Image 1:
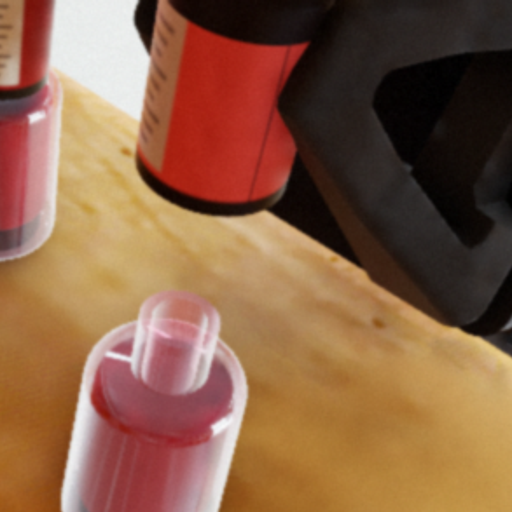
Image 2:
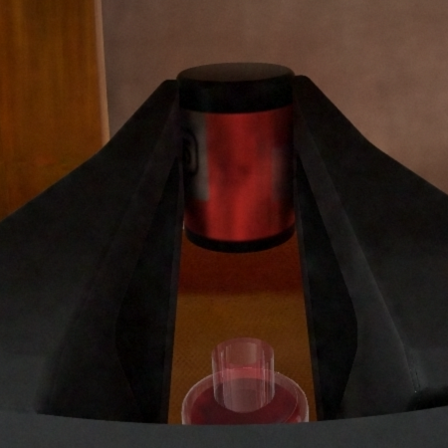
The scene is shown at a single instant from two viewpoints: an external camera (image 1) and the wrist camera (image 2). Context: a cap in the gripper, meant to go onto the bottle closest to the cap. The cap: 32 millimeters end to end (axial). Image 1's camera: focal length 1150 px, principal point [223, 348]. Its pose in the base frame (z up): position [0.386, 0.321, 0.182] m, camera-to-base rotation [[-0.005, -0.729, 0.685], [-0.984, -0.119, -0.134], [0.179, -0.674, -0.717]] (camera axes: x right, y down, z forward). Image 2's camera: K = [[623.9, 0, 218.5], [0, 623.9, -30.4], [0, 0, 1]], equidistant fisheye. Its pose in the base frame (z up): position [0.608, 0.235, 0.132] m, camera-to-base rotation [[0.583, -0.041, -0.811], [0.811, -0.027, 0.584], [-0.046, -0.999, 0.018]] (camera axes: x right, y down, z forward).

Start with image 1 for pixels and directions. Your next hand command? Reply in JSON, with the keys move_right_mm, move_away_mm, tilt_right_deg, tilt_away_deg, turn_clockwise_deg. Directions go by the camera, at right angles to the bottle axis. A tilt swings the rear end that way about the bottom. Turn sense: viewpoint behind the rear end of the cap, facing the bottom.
{"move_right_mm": 0.3, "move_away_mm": -0.5, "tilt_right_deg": 0, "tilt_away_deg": -2, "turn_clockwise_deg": 0}

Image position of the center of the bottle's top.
[180, 318]

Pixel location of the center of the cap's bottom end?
[211, 168]

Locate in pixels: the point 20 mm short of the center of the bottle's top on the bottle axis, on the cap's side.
[201, 224]

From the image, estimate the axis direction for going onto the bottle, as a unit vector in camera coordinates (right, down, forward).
[-0.18, 0.67, 0.72]

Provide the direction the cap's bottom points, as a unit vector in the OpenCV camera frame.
[-0.19, 0.70, 0.69]

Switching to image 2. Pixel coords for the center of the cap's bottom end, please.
[239, 228]

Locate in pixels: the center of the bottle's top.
[242, 353]

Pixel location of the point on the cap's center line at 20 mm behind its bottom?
[237, 132]

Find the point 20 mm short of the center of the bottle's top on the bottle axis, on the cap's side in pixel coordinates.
[239, 273]

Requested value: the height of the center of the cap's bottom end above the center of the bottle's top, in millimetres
30.1 mm

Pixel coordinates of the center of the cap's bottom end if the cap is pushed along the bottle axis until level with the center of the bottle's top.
[245, 353]

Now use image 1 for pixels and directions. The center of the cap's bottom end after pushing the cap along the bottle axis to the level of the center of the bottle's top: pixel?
[178, 316]
